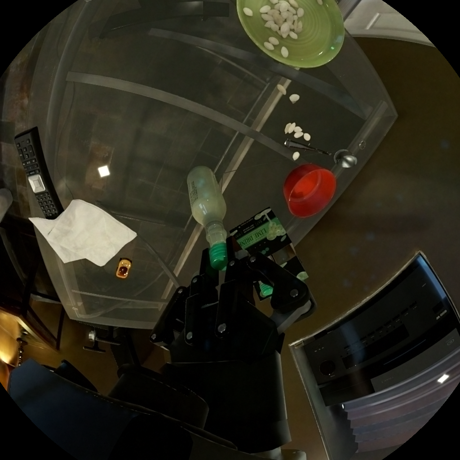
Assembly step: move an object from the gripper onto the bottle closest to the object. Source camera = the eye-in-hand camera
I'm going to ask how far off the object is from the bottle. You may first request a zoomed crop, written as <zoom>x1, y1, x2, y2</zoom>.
<zoom>150, 190, 250, 290</zoom>
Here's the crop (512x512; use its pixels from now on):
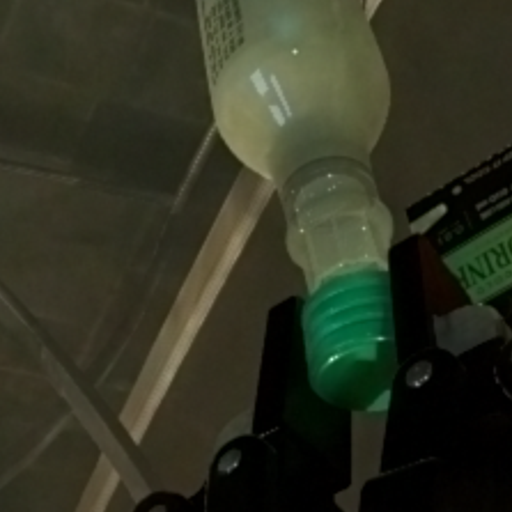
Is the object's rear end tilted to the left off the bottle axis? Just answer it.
Yes
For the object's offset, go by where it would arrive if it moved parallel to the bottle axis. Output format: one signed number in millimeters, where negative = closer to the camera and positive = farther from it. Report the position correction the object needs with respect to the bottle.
11.0
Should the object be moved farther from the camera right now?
Yes
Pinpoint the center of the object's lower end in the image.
(364, 308)
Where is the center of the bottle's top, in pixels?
(354, 287)
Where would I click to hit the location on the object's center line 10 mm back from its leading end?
(371, 348)
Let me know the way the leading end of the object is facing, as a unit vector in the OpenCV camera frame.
[-0.15, -0.71, 0.68]
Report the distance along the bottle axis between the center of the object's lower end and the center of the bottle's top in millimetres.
14.8 mm
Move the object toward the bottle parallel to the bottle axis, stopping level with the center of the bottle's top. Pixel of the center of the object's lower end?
(349, 255)
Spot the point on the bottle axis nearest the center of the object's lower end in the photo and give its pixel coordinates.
(369, 340)
